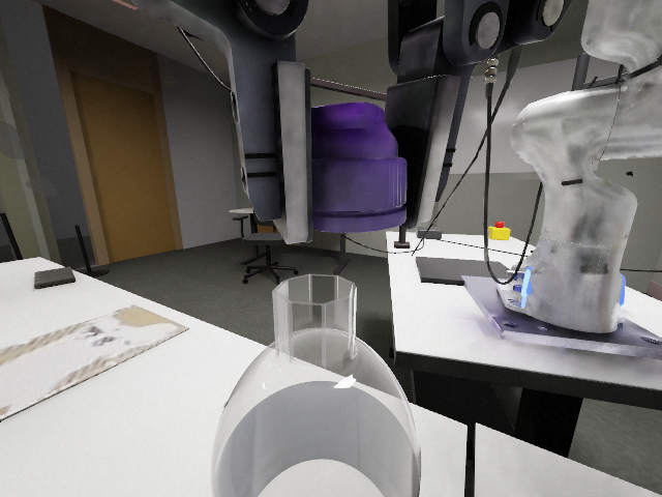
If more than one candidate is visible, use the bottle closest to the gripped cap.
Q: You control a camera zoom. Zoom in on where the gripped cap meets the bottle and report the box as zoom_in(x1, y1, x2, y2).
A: zoom_in(170, 30, 510, 370)
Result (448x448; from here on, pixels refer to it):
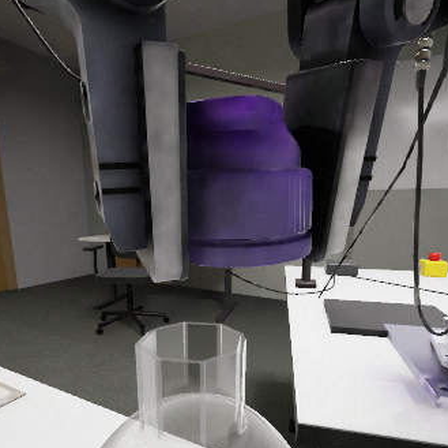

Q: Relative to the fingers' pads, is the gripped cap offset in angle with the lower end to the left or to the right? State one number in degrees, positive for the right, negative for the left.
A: 0

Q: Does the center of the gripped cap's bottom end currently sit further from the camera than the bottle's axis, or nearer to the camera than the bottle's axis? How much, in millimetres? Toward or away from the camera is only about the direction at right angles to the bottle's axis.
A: nearer, 0.4 mm

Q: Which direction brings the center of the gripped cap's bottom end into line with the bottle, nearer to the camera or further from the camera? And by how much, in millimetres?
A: further, 0.4 mm

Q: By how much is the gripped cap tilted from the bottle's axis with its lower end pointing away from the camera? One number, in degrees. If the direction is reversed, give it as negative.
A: +5

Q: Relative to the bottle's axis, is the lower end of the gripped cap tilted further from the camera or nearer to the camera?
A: further

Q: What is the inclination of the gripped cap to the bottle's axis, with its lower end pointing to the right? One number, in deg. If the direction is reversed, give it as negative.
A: +2

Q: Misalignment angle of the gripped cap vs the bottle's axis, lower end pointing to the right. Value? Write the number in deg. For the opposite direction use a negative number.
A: +2
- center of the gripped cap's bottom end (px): [237, 250]
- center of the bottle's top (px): [191, 339]
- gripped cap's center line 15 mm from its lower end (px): [235, 180]
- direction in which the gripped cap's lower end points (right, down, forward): [0.04, 0.95, 0.32]
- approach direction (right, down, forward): [0.00, 0.97, 0.23]
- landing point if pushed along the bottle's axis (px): [235, 340]
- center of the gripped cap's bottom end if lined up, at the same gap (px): [190, 249]
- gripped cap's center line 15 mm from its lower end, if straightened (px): [238, 180]
